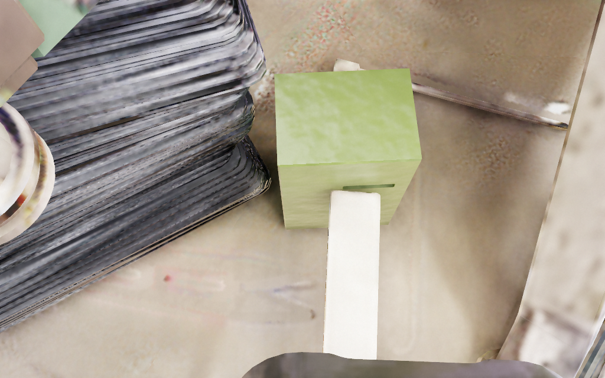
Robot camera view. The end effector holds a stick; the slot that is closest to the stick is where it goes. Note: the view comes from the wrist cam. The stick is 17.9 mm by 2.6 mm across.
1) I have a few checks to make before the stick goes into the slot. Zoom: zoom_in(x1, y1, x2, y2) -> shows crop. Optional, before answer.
zoom_in(240, 100, 480, 340)
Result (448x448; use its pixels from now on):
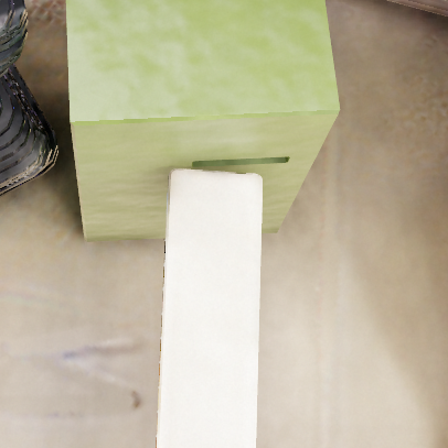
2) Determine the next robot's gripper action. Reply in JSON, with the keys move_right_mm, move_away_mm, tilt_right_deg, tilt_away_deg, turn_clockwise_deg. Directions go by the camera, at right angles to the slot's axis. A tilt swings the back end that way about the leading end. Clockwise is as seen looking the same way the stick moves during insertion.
{"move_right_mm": 4.9, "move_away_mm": 0.5, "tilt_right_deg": 7, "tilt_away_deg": -8, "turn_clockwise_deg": -3}
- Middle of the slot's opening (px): [240, 161]
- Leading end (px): [215, 171]
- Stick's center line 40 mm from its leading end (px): [208, 385]
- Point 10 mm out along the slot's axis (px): [245, 211]
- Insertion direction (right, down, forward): [-0.05, -0.94, 0.35]
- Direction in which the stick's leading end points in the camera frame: [0.05, -0.98, 0.20]
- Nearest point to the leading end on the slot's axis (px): [241, 170]
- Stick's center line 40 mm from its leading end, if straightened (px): [234, 383]
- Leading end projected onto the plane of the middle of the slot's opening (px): [214, 163]
